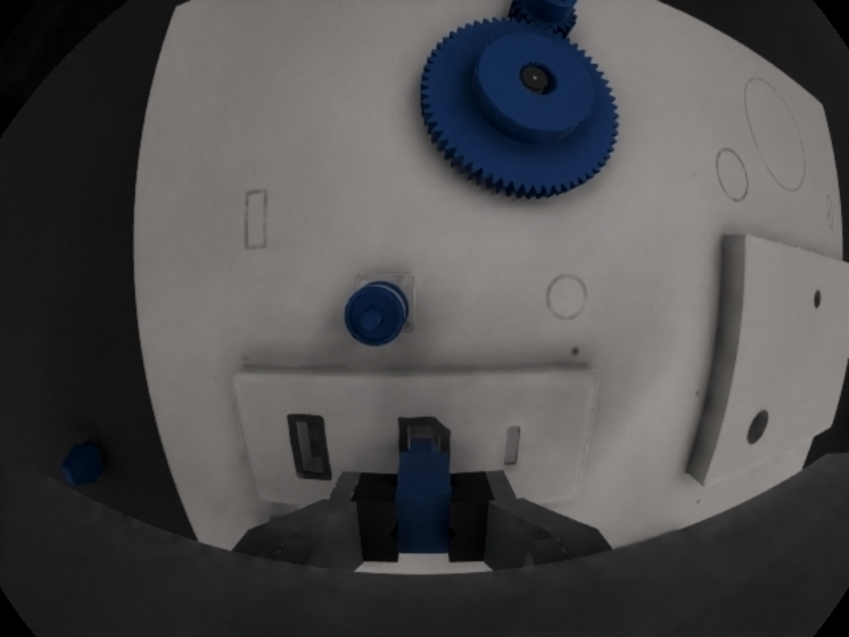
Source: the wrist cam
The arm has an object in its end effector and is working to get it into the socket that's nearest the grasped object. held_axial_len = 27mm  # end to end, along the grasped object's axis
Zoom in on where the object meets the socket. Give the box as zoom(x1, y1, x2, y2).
zoom(310, 410, 480, 580)
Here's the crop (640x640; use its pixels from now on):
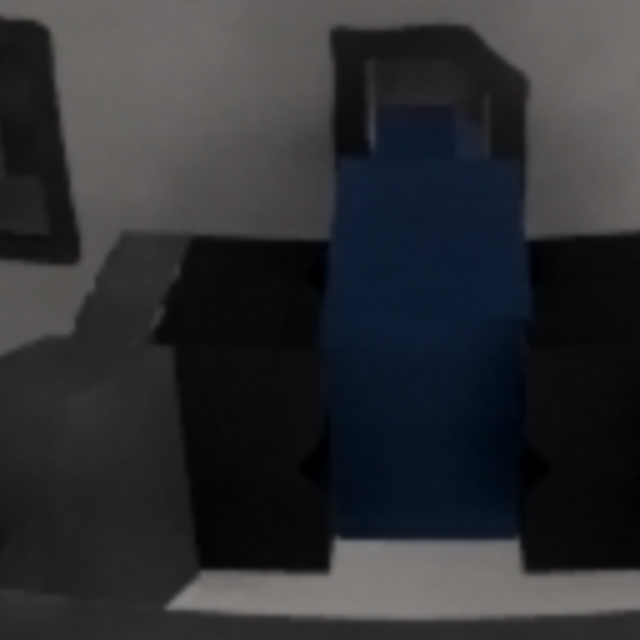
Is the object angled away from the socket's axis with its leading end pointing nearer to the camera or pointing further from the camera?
nearer
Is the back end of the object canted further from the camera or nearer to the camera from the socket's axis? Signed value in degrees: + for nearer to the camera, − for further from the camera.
-4
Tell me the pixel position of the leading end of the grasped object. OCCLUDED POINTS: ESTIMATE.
(427,193)
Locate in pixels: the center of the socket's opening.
(429,156)
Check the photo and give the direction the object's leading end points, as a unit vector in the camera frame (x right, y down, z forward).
[0.00, -0.22, 0.98]
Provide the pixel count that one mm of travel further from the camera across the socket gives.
10.2
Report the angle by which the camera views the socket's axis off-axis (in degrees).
31 degrees
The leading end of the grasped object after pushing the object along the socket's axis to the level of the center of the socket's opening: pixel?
(427,157)
